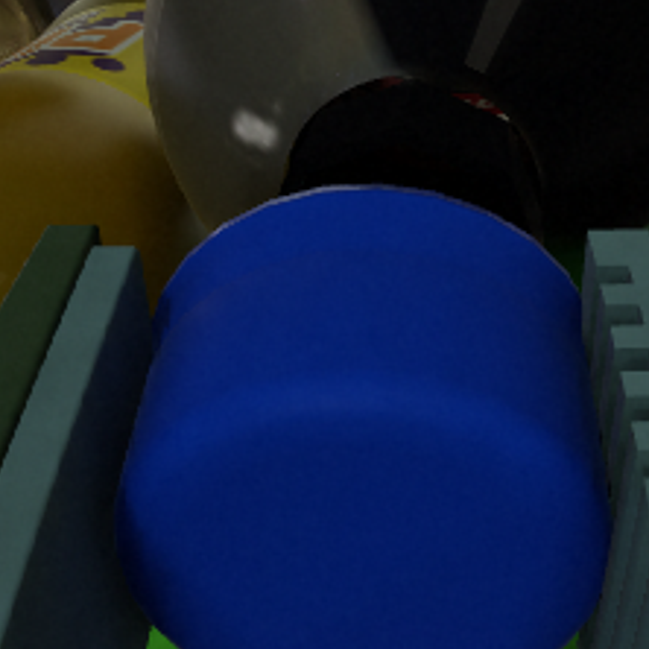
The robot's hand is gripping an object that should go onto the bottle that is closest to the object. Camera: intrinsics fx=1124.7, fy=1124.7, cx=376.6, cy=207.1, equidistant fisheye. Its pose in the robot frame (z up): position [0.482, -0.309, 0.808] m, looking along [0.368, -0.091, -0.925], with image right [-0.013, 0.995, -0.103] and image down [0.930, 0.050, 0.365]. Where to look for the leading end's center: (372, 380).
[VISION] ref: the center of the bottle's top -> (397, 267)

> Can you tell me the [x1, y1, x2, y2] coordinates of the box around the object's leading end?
[148, 185, 598, 530]
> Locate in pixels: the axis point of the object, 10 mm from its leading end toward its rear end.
(366, 482)
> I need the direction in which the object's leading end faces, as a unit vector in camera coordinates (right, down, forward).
[0.03, -0.52, 0.85]
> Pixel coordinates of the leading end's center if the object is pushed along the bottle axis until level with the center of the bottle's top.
(396, 266)
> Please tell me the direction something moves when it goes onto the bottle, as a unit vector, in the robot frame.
[0.00, 0.00, -1.00]
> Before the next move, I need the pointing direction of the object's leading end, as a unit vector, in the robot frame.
[-0.17, -0.07, -0.98]
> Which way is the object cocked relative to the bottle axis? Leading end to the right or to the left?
left
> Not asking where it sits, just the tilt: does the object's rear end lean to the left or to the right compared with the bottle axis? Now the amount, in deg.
6° right
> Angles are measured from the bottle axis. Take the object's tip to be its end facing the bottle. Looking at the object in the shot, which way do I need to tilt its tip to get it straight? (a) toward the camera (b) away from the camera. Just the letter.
b
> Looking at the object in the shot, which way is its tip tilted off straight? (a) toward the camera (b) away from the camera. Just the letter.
a
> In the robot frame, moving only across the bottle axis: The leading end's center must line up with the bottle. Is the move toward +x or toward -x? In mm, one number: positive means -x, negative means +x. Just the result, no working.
0.0
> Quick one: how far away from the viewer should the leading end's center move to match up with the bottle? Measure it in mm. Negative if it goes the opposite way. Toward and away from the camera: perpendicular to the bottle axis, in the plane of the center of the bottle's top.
0.0
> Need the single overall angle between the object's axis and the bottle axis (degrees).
11
